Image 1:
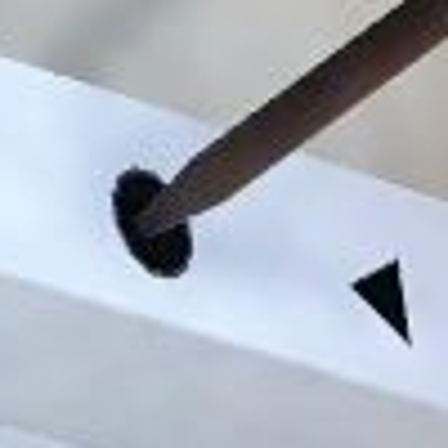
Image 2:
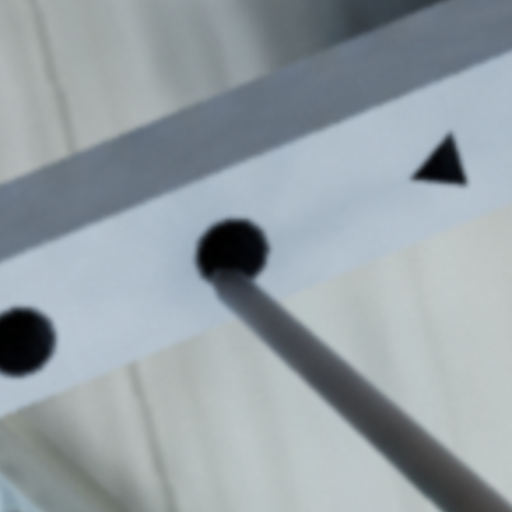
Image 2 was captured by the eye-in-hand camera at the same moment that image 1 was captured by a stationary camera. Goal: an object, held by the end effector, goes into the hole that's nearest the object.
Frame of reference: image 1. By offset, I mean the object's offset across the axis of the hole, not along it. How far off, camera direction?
3.4 mm too close to the camera.

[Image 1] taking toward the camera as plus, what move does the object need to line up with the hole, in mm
-3.4 mm

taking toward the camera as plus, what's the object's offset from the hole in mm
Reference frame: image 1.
+3.4 mm

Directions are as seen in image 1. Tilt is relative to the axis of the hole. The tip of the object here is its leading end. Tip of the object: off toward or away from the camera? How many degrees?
Toward, 7°

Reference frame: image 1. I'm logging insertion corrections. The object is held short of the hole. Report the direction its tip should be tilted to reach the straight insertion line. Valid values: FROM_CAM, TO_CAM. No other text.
FROM_CAM

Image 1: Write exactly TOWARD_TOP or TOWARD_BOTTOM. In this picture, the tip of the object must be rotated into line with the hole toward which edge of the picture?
TOWARD_TOP

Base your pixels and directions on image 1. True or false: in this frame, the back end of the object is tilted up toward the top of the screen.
True

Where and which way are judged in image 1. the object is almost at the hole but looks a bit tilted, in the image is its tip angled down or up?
its tip is angled down.
